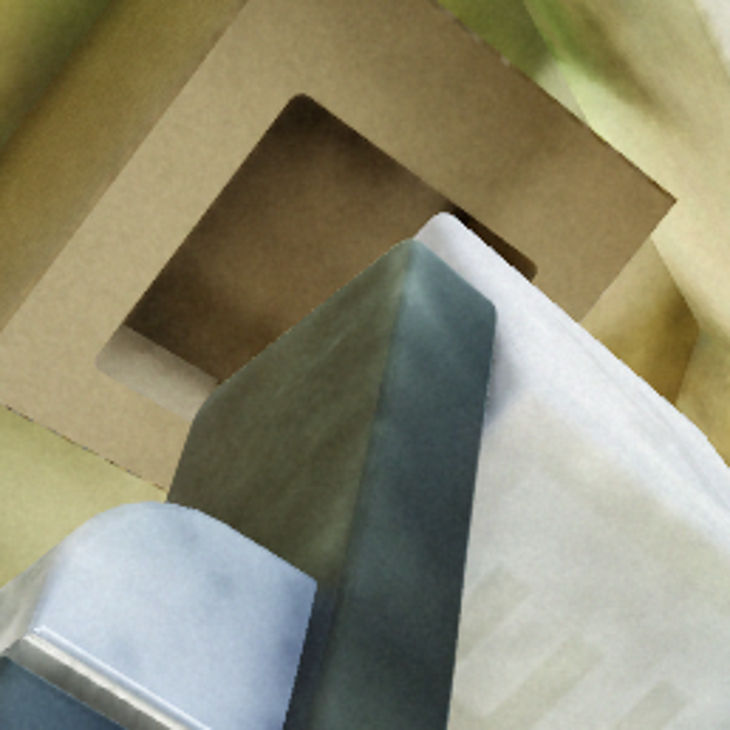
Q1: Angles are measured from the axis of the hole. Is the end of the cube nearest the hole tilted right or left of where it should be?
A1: right
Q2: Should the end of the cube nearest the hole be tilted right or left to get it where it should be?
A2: left
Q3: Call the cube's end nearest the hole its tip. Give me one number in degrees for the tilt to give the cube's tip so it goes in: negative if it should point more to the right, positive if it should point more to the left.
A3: +9°
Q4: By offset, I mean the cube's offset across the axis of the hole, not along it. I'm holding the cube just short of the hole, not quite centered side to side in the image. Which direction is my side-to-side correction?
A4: Leftward.
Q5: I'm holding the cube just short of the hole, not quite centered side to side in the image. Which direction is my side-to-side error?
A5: Rightward.
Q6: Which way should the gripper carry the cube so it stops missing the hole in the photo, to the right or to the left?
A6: It should carry it to the left.
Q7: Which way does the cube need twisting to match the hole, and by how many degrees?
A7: Counterclockwise, 4°
